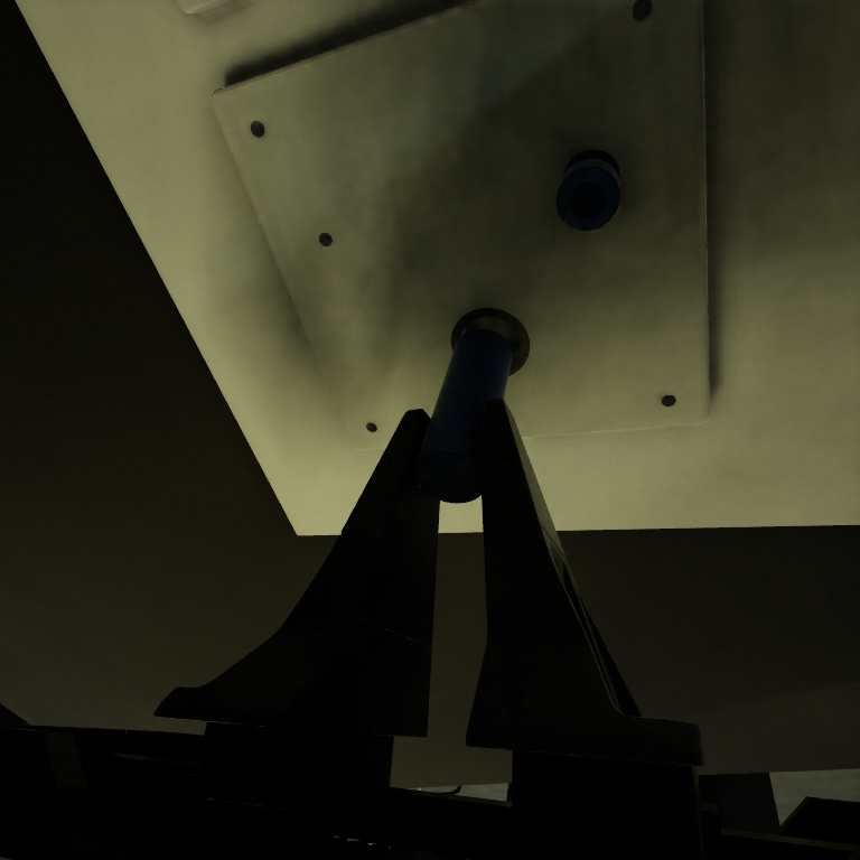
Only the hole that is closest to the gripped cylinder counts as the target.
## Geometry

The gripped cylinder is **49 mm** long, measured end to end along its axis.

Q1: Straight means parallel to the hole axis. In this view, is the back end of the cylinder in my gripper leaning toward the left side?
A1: No
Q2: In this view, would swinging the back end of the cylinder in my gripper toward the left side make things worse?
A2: No
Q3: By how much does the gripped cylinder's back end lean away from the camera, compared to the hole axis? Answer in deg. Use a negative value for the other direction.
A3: 5.5
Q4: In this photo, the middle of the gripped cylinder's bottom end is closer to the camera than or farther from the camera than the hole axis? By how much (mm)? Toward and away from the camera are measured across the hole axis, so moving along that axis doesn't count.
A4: Farther, 1.6 mm
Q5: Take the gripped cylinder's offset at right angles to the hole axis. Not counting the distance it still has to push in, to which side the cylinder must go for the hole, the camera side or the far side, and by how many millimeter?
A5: To the camera side, 1.6 mm.
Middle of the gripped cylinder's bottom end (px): (483, 352)
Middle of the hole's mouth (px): (489, 345)
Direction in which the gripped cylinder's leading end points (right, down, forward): [0.22, -0.66, 0.72]
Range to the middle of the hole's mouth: 16.6 cm
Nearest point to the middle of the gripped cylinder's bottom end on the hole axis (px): (488, 349)
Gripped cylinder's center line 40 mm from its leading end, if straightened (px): (453, 436)
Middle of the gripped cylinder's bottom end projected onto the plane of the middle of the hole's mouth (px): (484, 348)
